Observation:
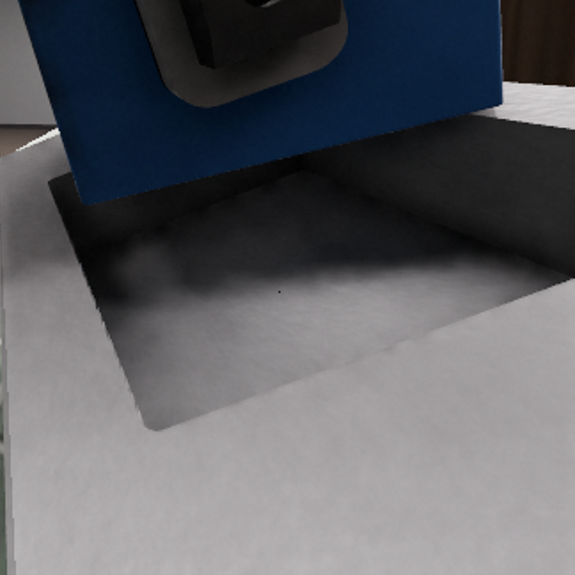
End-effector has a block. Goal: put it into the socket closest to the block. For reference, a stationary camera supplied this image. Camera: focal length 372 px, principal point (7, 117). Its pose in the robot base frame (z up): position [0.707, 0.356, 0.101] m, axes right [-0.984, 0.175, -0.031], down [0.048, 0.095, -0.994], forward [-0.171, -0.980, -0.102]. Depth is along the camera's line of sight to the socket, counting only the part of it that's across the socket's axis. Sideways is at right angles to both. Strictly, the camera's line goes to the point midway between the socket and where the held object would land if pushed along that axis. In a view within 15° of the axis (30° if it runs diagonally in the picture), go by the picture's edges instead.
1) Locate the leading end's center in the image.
(199, 112)
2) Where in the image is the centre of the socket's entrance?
(246, 178)
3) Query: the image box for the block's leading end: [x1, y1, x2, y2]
[67, 57, 510, 207]
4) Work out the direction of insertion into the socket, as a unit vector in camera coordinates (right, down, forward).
[0.38, 0.90, 0.19]
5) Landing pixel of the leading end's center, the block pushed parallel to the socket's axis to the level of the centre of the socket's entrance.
(204, 126)
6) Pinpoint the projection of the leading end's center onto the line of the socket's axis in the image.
(240, 159)
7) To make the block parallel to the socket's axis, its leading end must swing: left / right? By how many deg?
3.9° right
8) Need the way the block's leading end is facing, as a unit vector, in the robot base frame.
[-0.31, -0.07, -0.95]
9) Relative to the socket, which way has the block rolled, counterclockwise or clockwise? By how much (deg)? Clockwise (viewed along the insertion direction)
9.5° clockwise
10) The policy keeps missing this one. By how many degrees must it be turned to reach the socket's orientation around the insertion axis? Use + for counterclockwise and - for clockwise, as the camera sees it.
9.5°
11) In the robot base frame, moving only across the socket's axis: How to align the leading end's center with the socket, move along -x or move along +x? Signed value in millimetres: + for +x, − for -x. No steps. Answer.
12
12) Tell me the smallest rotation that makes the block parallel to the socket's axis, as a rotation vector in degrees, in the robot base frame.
[2, 3, -1]
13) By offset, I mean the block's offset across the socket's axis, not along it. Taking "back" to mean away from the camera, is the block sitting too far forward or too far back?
too far back
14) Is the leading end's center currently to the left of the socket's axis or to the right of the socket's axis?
Left
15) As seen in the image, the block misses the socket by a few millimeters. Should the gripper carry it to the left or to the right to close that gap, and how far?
To the right, 4 mm
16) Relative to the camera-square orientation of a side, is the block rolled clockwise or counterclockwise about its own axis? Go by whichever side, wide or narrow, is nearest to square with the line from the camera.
Counterclockwise
